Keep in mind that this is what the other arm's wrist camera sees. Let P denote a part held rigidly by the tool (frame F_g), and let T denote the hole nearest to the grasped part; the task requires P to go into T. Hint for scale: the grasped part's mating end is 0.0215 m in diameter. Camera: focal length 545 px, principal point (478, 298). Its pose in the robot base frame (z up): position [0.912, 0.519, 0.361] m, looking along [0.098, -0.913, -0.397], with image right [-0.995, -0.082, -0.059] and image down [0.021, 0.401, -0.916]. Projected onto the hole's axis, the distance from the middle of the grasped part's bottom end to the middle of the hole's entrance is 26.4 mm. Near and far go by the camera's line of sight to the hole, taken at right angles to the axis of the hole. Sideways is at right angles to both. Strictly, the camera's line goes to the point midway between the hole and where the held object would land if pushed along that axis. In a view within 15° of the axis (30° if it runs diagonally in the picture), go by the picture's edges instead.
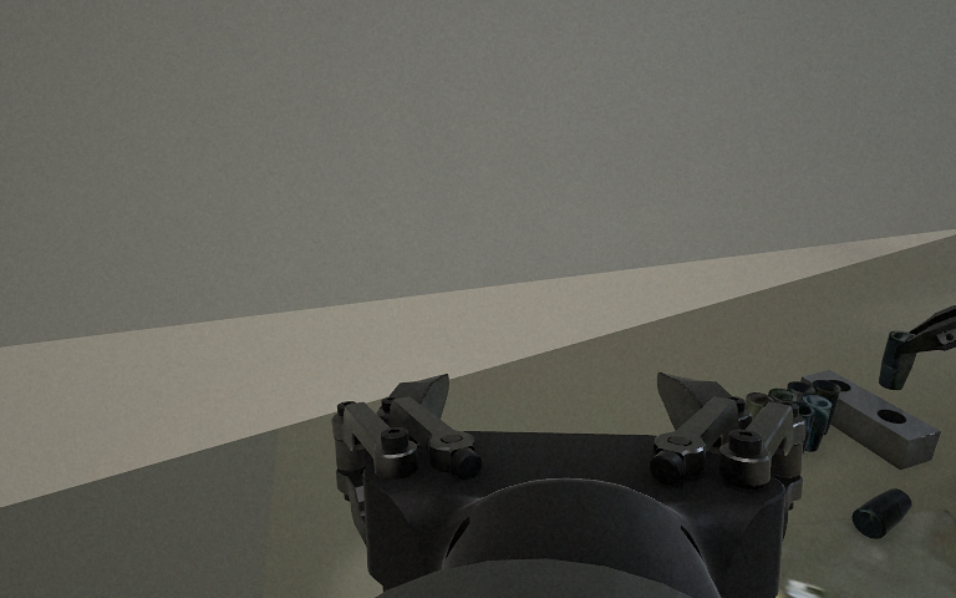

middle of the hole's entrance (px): (891, 416)
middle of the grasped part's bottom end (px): (890, 384)
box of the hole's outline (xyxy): [877, 409, 906, 423]
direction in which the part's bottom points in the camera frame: [0.06, 0.91, 0.41]
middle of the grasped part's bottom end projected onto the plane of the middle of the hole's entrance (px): (883, 408)

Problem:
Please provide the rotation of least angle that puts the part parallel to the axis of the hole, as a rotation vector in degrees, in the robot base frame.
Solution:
[1, 0, 0]

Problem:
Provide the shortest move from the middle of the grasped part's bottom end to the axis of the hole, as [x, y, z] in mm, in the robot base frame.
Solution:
[0.9, 13.8, 0.0]

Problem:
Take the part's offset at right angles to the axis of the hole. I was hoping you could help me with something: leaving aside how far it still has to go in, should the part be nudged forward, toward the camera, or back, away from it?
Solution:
forward

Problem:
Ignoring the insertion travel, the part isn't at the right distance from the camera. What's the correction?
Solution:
Bring it closer to the camera.

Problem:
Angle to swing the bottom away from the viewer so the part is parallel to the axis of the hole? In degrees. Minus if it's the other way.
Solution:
-1

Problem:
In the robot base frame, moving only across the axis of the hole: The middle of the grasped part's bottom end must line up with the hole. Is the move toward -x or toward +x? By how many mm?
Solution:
0.9 mm +x
